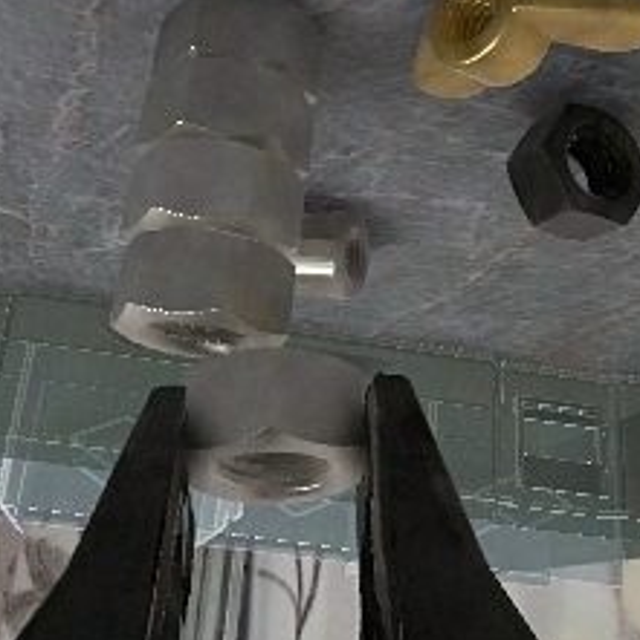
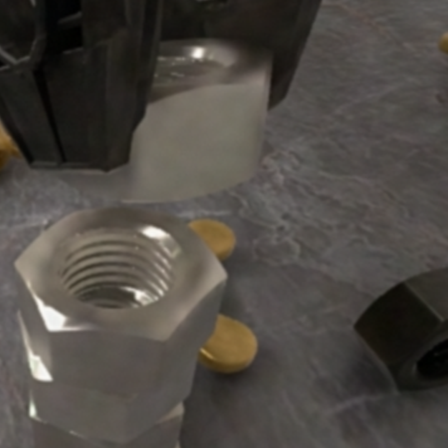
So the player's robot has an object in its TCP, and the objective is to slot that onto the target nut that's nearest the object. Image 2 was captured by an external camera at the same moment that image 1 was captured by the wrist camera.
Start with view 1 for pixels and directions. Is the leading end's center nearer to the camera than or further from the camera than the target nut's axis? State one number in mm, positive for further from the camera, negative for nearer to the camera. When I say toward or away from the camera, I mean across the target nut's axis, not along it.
-5.6
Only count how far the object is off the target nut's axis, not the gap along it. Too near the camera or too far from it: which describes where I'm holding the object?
Too near the camera.
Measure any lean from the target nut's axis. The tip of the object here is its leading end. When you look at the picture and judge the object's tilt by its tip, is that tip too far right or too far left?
The tip is too far left.
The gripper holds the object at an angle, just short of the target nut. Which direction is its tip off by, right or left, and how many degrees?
Left, 6 degrees
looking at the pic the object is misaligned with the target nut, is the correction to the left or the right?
to the left
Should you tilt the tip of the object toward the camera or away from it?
toward
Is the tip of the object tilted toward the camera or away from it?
away
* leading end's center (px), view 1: (273, 382)
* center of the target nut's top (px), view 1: (197, 339)
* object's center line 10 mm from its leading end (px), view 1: (273, 454)
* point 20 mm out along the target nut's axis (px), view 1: (175, 483)
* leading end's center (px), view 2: (158, 166)
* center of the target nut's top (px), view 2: (116, 260)
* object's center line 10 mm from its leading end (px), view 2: (159, 88)
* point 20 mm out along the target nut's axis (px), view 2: (123, 118)
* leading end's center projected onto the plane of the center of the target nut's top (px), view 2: (154, 204)
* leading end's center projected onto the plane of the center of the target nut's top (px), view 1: (278, 339)
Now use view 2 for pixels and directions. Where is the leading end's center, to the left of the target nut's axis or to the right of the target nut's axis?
right
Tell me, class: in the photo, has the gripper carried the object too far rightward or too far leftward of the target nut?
It has carried it too far rightward.
